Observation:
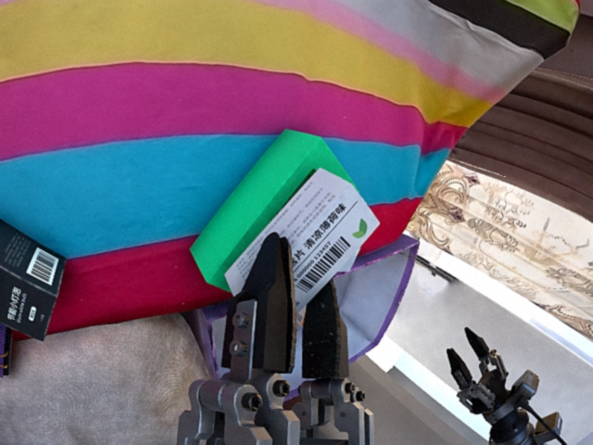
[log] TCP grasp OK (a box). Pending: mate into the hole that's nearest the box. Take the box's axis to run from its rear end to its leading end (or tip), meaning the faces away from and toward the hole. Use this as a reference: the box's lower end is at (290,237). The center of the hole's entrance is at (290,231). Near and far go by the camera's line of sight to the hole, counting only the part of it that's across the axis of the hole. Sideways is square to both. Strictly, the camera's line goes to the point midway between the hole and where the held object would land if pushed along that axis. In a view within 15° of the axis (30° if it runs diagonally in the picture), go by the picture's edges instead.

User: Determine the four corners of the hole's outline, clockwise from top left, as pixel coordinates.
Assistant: (313,167), (339,198), (270,287), (233,269)
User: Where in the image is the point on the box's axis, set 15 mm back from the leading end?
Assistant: (303,251)
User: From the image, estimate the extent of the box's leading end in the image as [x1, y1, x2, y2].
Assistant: [223, 166, 350, 296]
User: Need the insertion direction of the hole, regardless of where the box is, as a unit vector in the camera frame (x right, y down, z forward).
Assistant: [-0.56, -0.40, 0.72]
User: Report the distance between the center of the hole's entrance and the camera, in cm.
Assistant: 15.9 cm
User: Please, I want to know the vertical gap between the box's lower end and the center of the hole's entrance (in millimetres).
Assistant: 14.6
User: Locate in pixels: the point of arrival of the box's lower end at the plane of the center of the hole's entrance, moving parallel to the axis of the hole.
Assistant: (276,226)
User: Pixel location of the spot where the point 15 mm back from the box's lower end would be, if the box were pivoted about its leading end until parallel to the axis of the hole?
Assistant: (306,250)
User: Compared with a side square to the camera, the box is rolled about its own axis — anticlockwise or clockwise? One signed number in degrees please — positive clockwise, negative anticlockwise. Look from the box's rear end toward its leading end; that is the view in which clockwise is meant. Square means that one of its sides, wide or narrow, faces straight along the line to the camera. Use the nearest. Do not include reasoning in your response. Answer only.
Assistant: -7
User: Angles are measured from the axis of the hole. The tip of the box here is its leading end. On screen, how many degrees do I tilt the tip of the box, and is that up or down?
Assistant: 5°, down
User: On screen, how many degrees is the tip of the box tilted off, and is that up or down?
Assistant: 5°, up
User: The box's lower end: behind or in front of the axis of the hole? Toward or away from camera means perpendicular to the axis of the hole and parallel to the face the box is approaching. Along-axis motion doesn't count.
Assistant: In front
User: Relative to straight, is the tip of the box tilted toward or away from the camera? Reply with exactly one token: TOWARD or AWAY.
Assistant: AWAY
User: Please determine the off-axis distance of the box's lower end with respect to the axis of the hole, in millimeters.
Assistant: 11.8
